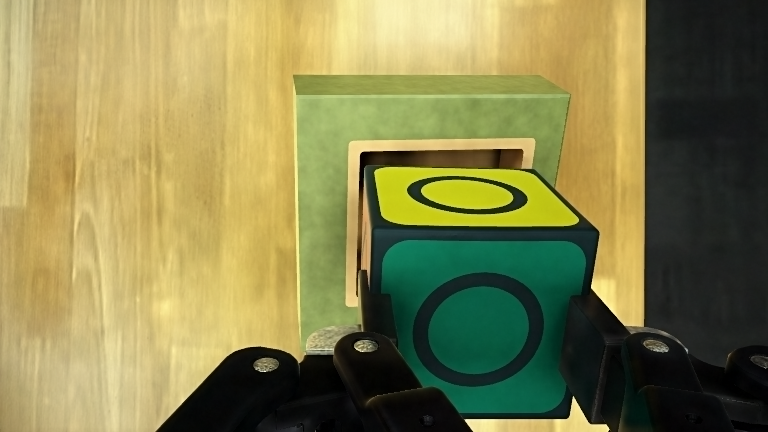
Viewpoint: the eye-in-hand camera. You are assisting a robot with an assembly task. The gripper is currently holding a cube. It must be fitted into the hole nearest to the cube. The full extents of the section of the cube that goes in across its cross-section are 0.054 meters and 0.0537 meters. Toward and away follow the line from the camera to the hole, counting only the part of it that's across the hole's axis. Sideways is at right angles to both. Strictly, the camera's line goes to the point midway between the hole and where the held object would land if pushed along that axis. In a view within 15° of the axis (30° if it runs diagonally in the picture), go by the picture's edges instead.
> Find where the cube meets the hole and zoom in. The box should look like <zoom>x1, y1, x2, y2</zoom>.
<zoom>240, 22, 650, 432</zoom>
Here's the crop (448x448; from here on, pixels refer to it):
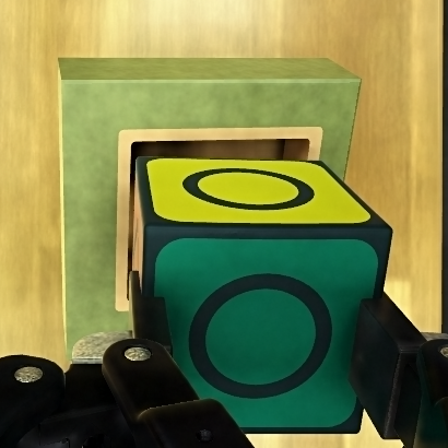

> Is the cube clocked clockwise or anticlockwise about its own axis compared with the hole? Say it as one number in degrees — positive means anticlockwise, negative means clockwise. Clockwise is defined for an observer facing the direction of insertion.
-1

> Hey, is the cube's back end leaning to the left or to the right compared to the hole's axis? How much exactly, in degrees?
left, 3 degrees

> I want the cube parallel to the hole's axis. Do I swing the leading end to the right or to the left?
left

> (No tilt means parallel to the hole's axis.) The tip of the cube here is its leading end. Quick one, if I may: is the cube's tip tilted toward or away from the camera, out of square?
Away

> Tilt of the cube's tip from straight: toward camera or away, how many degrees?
Away, 8°

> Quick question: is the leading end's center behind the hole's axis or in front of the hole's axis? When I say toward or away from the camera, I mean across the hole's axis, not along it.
in front

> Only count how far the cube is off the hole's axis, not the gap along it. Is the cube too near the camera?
Yes
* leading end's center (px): (223, 244)
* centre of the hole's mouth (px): (215, 222)
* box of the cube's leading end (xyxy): [130, 155, 324, 324]
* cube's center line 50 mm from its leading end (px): (256, 327)
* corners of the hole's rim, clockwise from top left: (130, 141), (311, 138), (288, 292), (126, 301)
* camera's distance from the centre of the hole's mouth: 22.5 cm
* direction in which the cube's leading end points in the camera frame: [-0.06, -0.34, 0.94]
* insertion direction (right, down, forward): [-0.17, -0.43, 0.89]
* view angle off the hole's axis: 30 degrees
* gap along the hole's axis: 0.0192 m
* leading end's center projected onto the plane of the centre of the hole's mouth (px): (208, 216)
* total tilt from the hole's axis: 9 degrees
